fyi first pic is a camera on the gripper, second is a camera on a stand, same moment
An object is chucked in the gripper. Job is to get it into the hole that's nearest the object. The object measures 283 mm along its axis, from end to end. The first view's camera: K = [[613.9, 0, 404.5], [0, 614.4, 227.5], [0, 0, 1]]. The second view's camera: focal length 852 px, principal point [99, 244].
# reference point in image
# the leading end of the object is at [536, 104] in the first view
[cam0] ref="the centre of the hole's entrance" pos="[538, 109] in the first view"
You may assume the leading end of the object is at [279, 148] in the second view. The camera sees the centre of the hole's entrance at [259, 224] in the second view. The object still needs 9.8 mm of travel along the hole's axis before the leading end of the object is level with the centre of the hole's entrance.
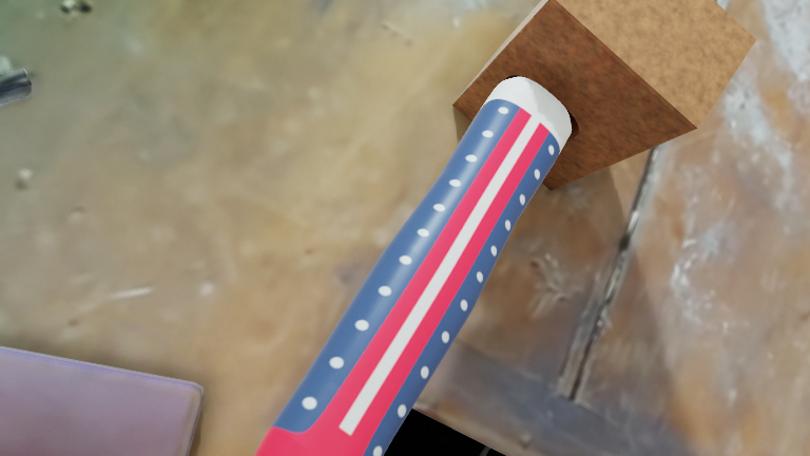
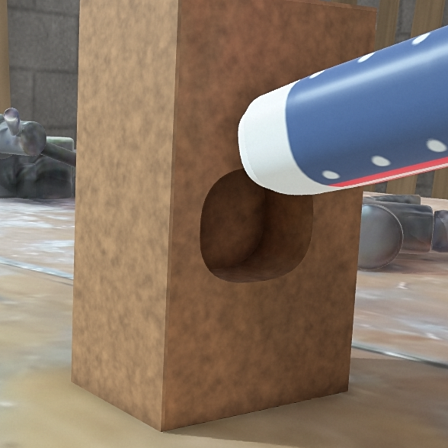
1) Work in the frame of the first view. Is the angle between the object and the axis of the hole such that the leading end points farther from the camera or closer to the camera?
Farther
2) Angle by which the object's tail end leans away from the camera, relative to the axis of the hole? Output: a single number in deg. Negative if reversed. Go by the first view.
-15
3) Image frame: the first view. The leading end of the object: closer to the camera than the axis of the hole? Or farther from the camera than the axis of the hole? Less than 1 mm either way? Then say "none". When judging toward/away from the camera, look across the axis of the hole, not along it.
Closer
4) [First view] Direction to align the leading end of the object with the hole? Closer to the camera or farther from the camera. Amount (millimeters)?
Farther, 18.6 mm
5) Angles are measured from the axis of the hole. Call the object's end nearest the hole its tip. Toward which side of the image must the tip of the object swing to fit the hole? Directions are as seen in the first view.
Right
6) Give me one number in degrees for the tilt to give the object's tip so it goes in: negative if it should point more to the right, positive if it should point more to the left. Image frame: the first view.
-4°
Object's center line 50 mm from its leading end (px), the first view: [474, 202]
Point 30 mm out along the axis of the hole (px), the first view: [494, 166]
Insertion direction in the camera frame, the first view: [0.60, -0.76, 0.25]
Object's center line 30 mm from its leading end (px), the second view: [394, 114]
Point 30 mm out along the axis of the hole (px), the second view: [360, 243]
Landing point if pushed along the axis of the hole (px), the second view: [249, 146]
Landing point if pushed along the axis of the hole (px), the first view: [551, 85]
